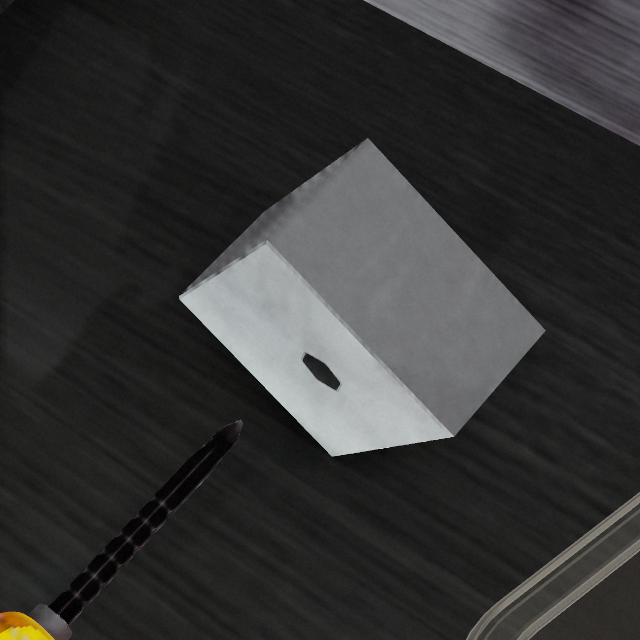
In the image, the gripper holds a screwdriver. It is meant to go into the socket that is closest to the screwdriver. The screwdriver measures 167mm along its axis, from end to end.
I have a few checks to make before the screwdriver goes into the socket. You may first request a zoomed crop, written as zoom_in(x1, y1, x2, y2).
zoom_in(150, 220, 420, 490)
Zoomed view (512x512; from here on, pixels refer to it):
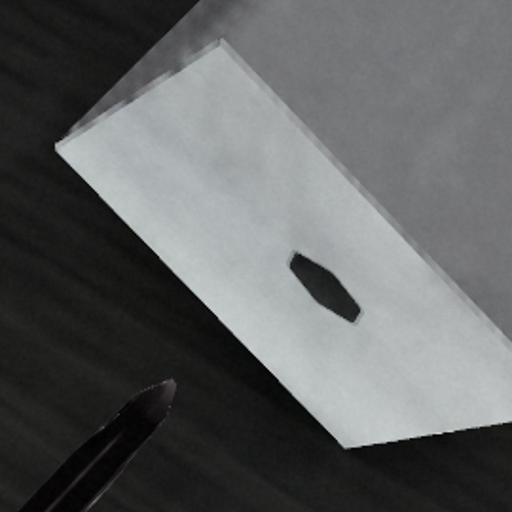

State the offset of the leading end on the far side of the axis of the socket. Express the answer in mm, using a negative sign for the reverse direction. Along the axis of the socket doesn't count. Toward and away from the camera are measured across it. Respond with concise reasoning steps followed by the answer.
Leading end at [173, 381], socket at [324, 287]
Gap along the axis ≈ 22.6 mm
Pushed straight in, it lands at [301, 244]
Its miss has a component of 15.6 px closer to the camera
Scale that way ≈ 2.75 px/mm
Offset = 15.6 / 2.75 = 5.7 mm
Final answer: -5.7

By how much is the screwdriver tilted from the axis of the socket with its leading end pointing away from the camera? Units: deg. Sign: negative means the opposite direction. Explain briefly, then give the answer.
Leading end at [173, 381]
10 mm back along its center line: [115, 443]
If it were straight, that would be at [114, 444]
The difference has a component of 1.1 px closer to the camera
At about 2.06 px/mm, that's 1.1 / 2.06 = 0.5 mm
Its tail end leans asin(0.5 / 10) = 3° that way, so its leading end points farther from the camera
Final answer: +3

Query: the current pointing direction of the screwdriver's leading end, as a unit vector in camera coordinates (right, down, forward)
[0.63, -0.67, 0.40]

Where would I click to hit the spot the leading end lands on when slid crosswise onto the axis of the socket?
[198, 423]

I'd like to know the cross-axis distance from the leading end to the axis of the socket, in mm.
7.9 mm
